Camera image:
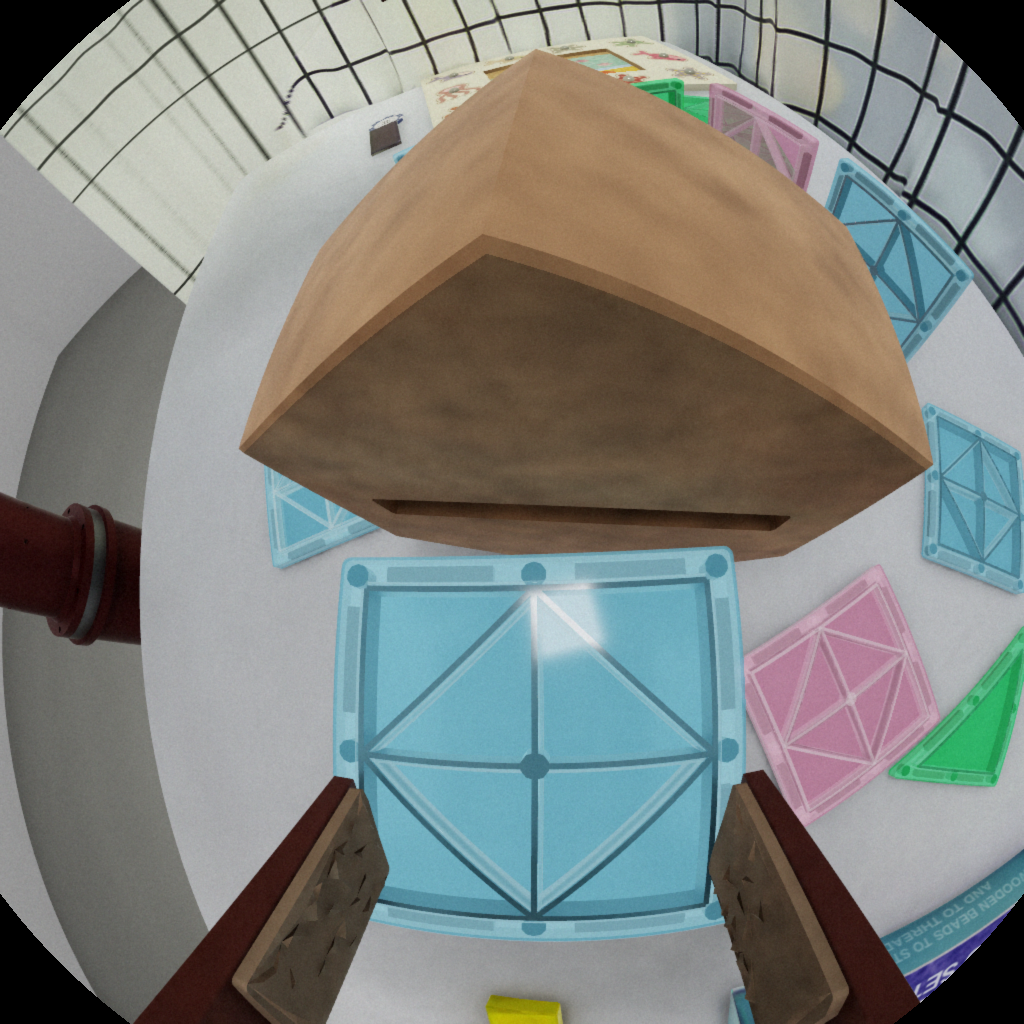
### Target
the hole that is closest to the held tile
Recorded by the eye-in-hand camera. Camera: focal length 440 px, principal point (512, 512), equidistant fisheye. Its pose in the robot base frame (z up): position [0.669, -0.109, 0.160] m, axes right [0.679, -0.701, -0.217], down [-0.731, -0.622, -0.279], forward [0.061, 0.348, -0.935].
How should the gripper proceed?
Tilt the held tile's back end 6° left and 5° away from the camera, pivoting on its leading end. Roll it 6° counterclockwise, as seen from its back end. Shift the held tile 7 mm right and 2 mm toward the camera. Then guide it straight in.

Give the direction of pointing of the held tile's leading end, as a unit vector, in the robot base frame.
[0.71, 0.71, -0.06]

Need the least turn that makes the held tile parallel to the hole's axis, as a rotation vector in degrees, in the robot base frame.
[2, -3, -7]

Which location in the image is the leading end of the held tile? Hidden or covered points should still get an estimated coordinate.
(534, 557)

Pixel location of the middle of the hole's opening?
(574, 515)

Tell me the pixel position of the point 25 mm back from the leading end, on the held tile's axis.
(535, 695)

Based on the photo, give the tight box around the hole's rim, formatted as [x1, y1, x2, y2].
[369, 498, 793, 531]

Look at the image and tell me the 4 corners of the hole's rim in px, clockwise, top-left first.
(369, 498), (793, 516), (772, 531), (394, 513)

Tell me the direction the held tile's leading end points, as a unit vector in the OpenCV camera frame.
[0.00, -0.94, 0.35]

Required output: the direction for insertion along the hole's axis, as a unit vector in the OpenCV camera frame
[0.11, -0.96, 0.26]

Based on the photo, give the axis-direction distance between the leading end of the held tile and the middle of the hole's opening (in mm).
8

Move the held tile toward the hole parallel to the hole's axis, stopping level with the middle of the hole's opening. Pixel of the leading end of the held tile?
(538, 514)

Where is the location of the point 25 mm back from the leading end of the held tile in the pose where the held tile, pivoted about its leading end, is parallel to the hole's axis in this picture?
(519, 693)

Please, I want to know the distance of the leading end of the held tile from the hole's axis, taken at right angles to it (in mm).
7
